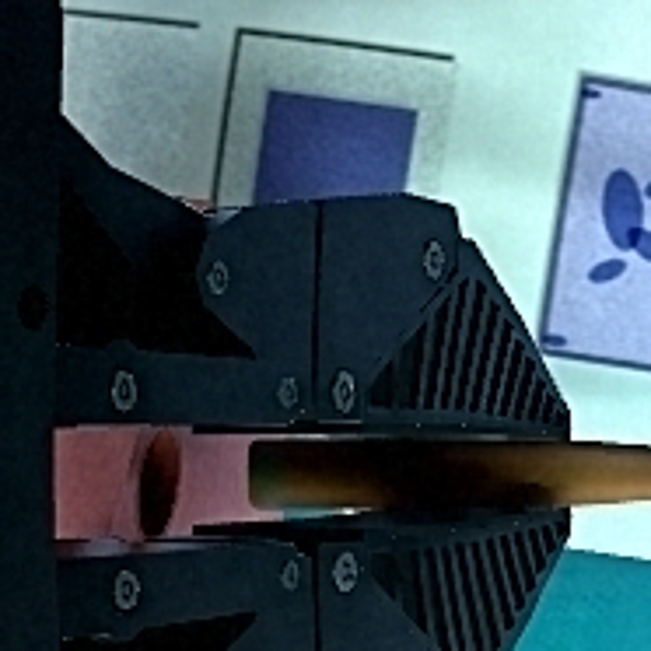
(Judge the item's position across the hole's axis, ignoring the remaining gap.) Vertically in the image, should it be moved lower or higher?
Lower
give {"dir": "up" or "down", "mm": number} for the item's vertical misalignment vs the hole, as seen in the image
{"dir": "up", "mm": 3.3}
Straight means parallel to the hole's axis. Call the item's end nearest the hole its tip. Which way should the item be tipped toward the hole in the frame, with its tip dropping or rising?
rising
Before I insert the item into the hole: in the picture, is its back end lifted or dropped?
Lifted
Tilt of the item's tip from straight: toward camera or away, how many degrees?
Toward, 13°
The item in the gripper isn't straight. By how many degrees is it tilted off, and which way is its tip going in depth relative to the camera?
13°, tip toward the camera
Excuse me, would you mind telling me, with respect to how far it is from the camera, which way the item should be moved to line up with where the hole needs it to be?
Nearer the camera
